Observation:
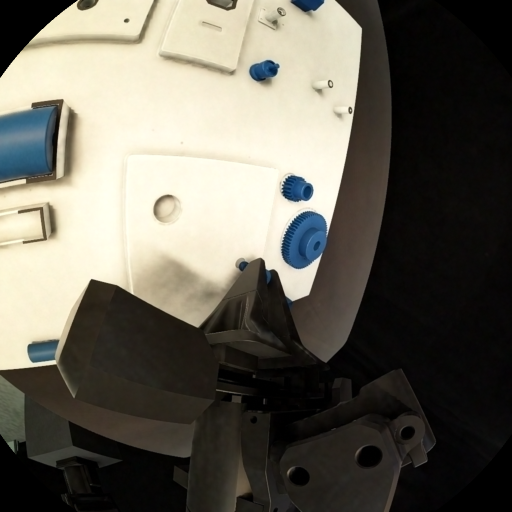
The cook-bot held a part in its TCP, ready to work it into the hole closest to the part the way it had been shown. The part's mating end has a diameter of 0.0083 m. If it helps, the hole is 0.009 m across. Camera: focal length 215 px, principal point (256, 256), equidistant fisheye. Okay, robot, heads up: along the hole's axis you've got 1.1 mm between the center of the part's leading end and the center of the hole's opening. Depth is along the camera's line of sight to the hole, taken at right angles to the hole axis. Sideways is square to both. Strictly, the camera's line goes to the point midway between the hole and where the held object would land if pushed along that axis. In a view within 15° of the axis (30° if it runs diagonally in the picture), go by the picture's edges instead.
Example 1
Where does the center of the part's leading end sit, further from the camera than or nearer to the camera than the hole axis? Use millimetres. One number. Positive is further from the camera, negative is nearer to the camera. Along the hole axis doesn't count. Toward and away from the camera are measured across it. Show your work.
Leading end at (243, 266), hole at (240, 263)
Gap along the axis ≈ 1.1 mm
Pushed straight in, it lands at (242, 265)
Its miss has a component of 3.1 px further from the camera
Scale that way ≈ 0.91 px/mm
Offset = 3.1 / 0.91 = 3.4 mm
=> +3.4
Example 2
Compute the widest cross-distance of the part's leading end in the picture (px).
10
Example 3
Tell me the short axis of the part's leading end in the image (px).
9
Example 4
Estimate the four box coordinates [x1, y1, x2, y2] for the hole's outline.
[235, 257, 245, 268]
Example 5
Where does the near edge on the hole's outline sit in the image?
(237, 260)
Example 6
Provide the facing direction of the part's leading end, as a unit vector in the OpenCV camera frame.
[-0.54, -0.27, 0.80]
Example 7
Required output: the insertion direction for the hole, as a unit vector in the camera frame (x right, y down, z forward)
[-0.59, -0.41, 0.70]
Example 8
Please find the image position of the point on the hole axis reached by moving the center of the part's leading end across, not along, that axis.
(241, 263)
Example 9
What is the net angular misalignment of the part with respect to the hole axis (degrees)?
11
